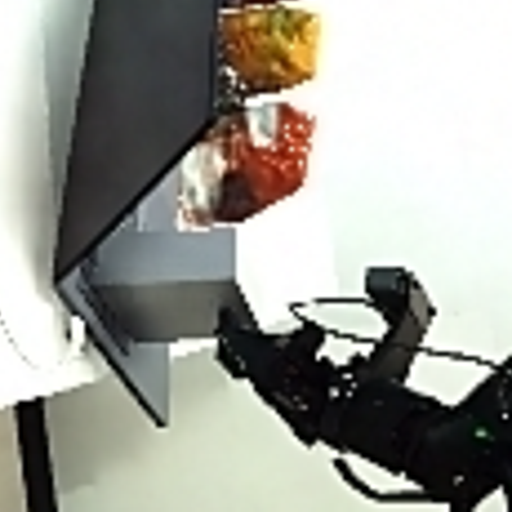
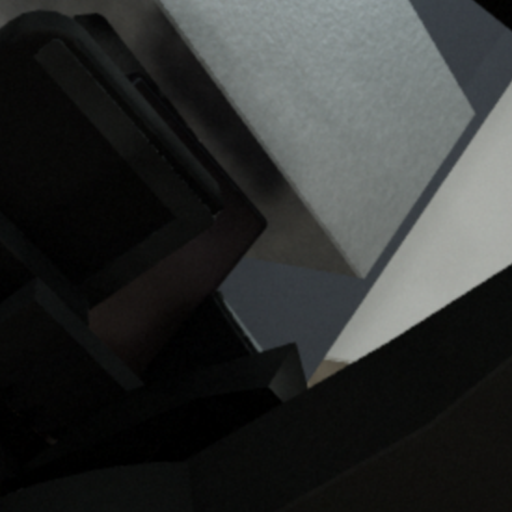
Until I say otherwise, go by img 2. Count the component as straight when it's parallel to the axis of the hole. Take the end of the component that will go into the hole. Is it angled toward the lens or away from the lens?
Toward the lens
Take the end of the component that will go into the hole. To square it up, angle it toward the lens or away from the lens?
Away from the lens
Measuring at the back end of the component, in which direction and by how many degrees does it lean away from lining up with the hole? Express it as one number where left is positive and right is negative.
+2°
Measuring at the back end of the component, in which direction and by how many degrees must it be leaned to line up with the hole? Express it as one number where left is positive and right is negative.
-2°
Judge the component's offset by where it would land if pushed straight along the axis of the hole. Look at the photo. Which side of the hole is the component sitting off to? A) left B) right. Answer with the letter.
B
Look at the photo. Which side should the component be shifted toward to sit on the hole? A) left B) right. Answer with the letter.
A
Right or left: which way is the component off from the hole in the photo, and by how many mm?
Right, 12.0 mm
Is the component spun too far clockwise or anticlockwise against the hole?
anticlockwise
